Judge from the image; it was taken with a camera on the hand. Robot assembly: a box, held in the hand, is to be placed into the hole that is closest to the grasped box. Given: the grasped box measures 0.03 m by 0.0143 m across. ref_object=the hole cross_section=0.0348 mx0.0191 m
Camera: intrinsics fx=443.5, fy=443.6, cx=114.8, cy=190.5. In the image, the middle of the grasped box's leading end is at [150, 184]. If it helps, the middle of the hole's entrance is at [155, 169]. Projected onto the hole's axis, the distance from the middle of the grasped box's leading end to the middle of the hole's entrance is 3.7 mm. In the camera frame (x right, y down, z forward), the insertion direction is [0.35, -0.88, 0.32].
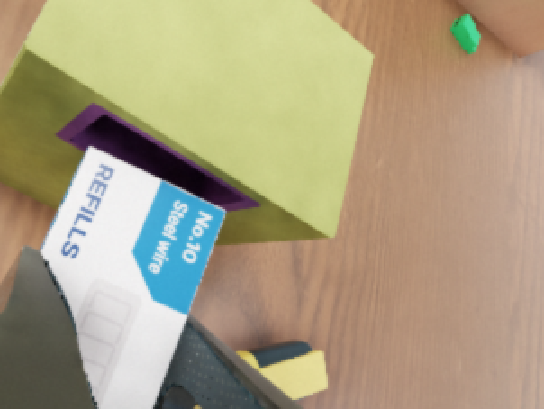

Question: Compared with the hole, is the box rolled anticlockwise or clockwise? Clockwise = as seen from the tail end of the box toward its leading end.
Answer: anticlockwise
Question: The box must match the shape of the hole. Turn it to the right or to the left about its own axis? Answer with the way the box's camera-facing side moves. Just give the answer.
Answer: right
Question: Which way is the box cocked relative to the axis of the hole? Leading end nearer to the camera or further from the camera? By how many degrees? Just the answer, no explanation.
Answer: nearer, 6°
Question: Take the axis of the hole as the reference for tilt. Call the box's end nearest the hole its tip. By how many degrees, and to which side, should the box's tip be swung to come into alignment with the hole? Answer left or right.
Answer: 2 degrees, left
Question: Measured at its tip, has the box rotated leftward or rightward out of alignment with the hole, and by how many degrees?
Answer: Rightward, 2°
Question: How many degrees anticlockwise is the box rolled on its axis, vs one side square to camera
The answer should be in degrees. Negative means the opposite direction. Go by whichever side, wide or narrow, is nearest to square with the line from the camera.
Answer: -11
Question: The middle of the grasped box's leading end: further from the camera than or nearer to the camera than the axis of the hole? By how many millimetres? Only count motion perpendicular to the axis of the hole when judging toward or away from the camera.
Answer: nearer, 0.3 mm
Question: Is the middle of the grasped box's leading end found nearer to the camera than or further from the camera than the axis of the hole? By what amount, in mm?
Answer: nearer, 0.3 mm
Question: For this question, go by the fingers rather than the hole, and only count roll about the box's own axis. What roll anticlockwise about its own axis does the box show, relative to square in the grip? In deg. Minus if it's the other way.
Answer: 12
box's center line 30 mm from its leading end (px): [92, 322]
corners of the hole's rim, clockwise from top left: [69, 140], [105, 113], [247, 199], [193, 210]
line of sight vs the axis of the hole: 67°
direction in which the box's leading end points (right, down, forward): [0.39, -0.89, 0.22]
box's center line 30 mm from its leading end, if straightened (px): [97, 325]
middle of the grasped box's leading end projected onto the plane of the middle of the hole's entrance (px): [156, 168]
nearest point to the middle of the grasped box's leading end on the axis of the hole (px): [149, 184]
